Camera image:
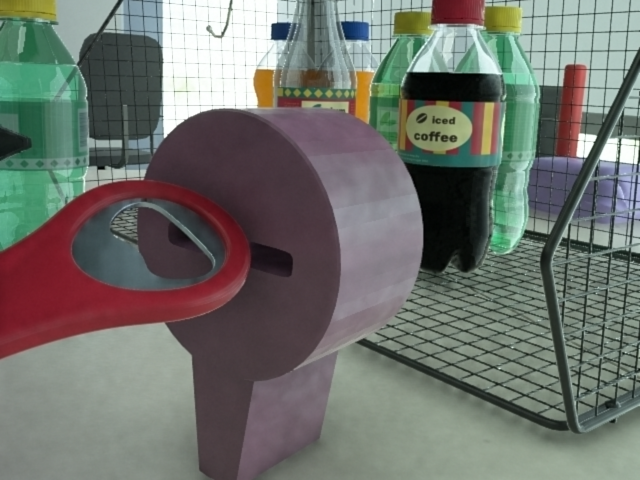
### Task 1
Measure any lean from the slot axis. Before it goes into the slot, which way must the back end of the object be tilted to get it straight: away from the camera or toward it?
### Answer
The back end must be tilted 6° toward the camera.
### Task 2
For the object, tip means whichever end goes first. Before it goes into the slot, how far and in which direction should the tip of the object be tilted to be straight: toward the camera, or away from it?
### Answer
6° away from the camera
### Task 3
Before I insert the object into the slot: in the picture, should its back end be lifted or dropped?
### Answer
Lifted
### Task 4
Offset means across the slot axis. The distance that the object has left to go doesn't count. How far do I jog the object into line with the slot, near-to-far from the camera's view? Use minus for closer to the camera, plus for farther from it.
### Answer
+5.4 mm
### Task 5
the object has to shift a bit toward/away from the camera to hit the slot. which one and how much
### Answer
away, 5.4 mm
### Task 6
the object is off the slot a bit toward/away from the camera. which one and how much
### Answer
toward, 5.4 mm
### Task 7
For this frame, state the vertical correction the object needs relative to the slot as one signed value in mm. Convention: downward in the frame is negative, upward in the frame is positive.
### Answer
-8.5 mm
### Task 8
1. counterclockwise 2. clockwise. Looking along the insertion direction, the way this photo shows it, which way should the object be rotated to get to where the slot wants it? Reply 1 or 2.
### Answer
1
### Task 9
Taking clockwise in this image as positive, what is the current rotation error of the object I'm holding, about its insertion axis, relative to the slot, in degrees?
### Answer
+27°
